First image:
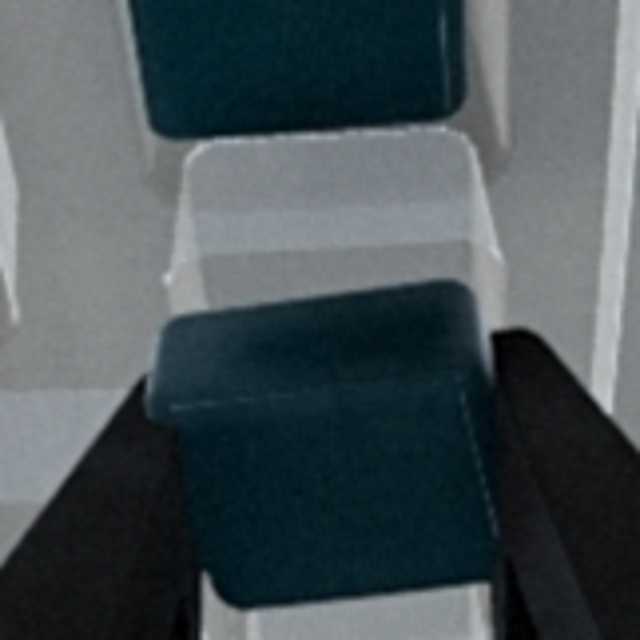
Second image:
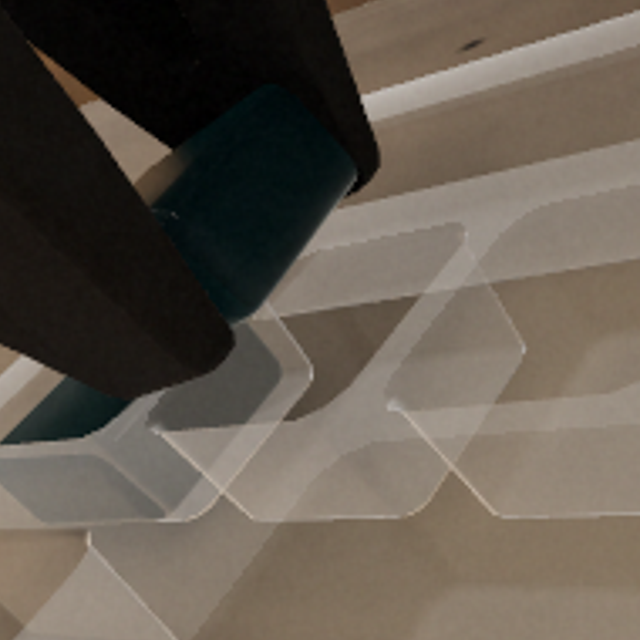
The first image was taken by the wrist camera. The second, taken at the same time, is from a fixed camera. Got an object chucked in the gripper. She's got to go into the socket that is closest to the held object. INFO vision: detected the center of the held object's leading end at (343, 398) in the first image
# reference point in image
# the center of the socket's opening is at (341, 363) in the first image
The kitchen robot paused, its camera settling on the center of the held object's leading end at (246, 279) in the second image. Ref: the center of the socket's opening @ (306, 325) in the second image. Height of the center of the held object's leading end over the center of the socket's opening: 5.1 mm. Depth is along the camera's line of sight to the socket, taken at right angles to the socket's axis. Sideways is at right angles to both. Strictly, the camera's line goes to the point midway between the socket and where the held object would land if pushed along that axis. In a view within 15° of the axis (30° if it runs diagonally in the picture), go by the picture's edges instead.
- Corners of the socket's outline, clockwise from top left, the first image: (158, 259), (508, 240), (501, 449), (196, 467)
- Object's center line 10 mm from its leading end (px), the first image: (340, 508)
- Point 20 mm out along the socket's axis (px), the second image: (140, 115)
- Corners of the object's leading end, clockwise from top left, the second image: (235, 248), (380, 157), (260, 321), (106, 406)
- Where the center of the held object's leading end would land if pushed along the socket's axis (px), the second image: (285, 328)
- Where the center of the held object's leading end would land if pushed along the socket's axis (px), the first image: (340, 339)
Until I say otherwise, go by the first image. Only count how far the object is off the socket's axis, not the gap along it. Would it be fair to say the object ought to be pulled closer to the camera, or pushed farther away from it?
pushed
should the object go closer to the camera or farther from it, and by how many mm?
farther from the camera, 2.7 mm
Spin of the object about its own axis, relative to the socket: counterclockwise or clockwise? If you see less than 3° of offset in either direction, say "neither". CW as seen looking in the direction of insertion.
Counterclockwise
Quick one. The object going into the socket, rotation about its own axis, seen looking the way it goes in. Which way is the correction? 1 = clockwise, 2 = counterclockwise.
1
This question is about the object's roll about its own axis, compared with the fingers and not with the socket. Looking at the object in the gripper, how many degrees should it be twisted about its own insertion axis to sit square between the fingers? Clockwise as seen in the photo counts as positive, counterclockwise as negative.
10.6°
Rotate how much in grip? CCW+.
-10.6°
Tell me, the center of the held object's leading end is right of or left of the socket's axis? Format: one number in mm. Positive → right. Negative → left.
0.0
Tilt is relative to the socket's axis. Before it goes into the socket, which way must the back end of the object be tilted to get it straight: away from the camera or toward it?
The back end must be tilted 9.8° away from the camera.
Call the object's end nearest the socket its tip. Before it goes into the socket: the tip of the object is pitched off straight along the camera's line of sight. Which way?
Away from the lens
